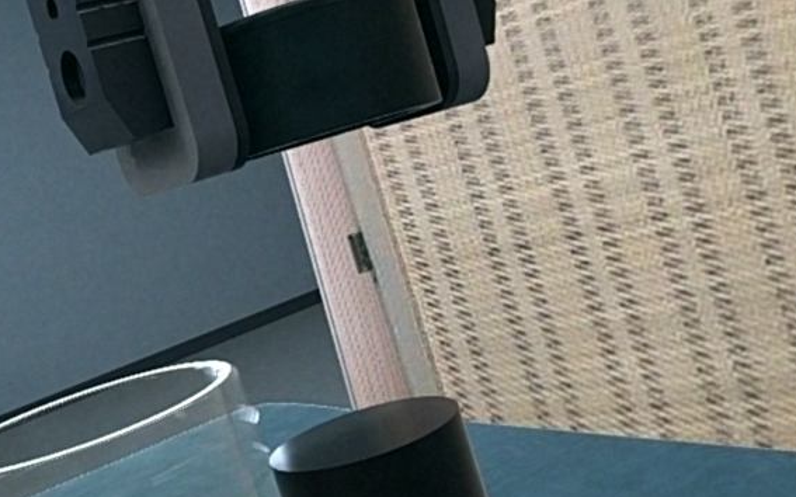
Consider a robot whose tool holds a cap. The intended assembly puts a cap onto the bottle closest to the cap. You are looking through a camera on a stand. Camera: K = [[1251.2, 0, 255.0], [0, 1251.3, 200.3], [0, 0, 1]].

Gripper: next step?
Tilt the cap's top 2 deg to the near side, pivoting on its leading end. Move the cap 6 mm left and 1 mm to the near side. Then push it straight on.

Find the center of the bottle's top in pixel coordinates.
[363, 431]

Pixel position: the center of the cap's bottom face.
[323, 137]

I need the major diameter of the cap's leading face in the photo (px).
247

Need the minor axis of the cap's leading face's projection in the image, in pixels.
6

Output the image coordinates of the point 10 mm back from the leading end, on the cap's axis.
[300, 57]

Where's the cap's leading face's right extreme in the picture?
[442, 101]

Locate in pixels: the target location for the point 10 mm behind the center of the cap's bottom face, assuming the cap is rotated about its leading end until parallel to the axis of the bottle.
[298, 58]

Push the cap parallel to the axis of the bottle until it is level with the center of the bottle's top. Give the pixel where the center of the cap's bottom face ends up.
[411, 414]
